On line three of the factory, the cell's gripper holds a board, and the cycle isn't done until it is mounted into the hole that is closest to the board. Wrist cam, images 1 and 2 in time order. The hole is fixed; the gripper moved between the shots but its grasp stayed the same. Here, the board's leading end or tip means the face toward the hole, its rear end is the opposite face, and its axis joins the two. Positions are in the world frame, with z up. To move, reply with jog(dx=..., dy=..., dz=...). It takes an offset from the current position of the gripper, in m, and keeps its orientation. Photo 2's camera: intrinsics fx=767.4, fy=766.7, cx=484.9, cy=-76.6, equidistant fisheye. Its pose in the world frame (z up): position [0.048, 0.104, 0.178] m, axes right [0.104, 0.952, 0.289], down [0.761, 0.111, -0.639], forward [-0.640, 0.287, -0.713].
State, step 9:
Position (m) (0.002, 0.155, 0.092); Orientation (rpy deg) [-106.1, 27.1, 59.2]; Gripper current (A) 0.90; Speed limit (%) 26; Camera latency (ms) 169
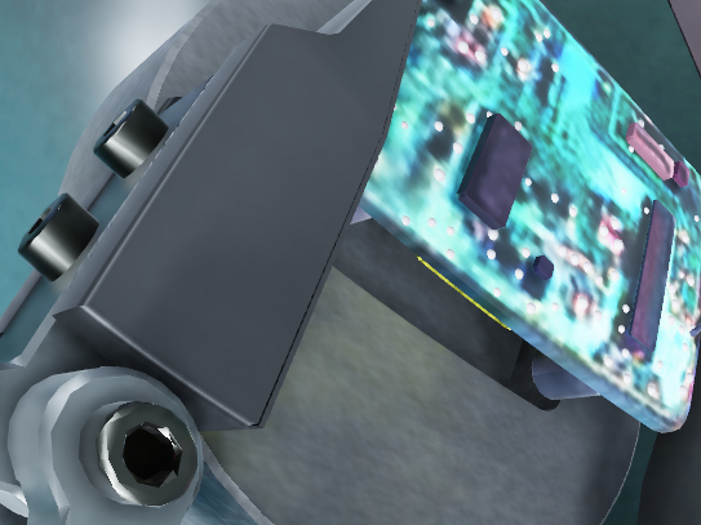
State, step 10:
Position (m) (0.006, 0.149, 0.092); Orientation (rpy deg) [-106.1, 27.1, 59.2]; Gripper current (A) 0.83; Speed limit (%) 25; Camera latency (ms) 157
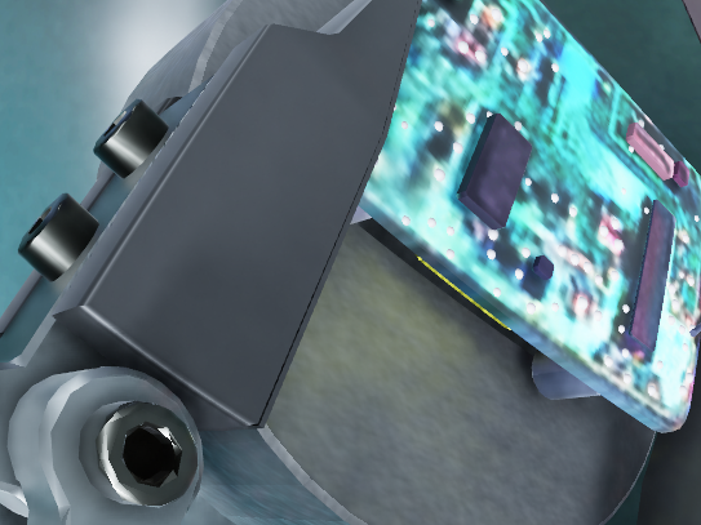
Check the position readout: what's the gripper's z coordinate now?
0.092
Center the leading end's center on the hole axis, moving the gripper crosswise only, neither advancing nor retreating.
jog(dx=-0.004, dy=0.010, dz=-0.006)
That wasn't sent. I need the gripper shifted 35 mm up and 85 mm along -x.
jog(dx=-0.085, dy=0.000, dz=0.035)
